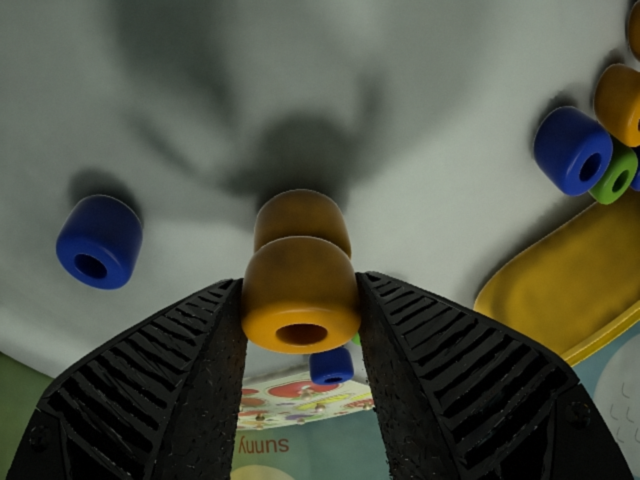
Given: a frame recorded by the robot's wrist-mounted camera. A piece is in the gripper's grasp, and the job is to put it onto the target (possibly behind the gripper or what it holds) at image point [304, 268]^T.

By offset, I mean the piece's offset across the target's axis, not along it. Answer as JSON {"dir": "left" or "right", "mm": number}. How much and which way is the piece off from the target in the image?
{"dir": "left", "mm": 1.3}
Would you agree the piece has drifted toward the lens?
Yes
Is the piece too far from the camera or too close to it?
Too close to the camera, by 3.2 mm.
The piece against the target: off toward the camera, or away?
toward the camera
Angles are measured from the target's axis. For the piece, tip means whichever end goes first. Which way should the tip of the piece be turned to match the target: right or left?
Left
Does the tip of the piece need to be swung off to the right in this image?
No.
